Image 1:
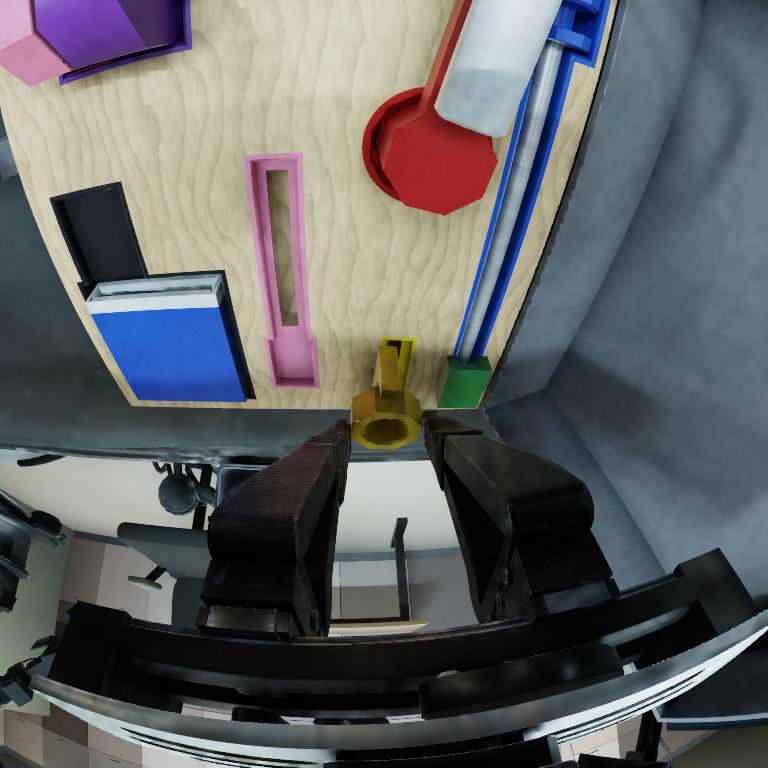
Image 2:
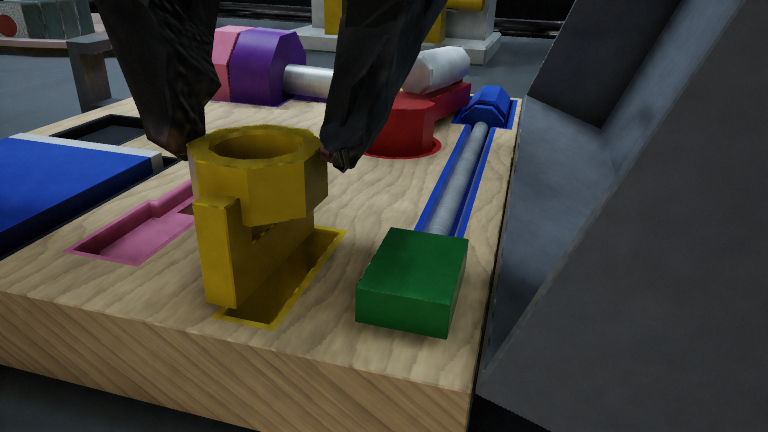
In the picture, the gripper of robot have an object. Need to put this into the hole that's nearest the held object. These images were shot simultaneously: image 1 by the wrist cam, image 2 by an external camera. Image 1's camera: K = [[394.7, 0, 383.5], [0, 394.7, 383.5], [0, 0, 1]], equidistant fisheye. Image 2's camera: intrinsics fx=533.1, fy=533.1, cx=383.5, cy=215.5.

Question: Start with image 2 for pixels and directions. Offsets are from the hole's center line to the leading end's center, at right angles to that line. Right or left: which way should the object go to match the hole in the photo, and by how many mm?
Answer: Right, 5 mm

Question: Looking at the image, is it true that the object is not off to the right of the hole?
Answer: Yes

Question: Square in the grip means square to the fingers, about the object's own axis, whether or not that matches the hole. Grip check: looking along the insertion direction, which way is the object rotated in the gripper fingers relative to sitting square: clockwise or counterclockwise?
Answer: Clockwise

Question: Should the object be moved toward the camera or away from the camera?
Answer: toward the camera

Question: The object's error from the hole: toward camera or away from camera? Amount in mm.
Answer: Away from camera, 2 mm.

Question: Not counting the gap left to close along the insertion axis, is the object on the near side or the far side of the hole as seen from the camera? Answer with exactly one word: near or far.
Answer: far

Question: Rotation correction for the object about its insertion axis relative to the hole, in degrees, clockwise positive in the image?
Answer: -3

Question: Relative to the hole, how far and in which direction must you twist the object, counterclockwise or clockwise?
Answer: Twist it 3° counterclockwise.

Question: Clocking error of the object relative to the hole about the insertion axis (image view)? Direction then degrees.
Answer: CW 3 deg
